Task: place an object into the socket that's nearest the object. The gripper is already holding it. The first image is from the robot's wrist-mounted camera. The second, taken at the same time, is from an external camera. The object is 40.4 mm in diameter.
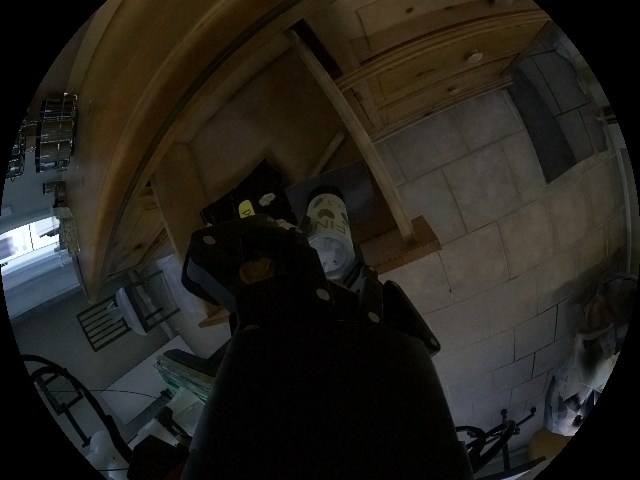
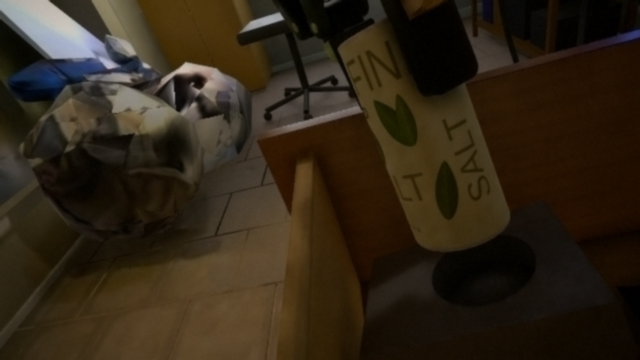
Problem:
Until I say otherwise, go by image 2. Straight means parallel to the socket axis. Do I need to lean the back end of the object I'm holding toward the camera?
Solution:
Yes.

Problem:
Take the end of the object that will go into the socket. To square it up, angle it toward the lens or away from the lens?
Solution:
Away from the lens

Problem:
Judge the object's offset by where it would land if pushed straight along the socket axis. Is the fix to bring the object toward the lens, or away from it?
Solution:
Toward the lens, 3 mm.

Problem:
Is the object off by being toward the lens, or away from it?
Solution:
Away from the lens, 3 mm.

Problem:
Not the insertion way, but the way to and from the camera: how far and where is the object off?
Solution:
3 mm too far from the camera

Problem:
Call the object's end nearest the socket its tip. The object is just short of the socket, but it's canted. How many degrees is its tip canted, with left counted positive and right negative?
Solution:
+6°

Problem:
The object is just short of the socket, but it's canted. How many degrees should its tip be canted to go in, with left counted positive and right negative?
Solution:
-6°

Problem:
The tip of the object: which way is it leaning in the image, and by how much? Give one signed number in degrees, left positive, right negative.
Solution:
6°

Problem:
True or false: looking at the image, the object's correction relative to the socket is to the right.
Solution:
False

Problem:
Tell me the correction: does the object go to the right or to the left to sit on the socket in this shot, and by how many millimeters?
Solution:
To the left, 1 millimeter
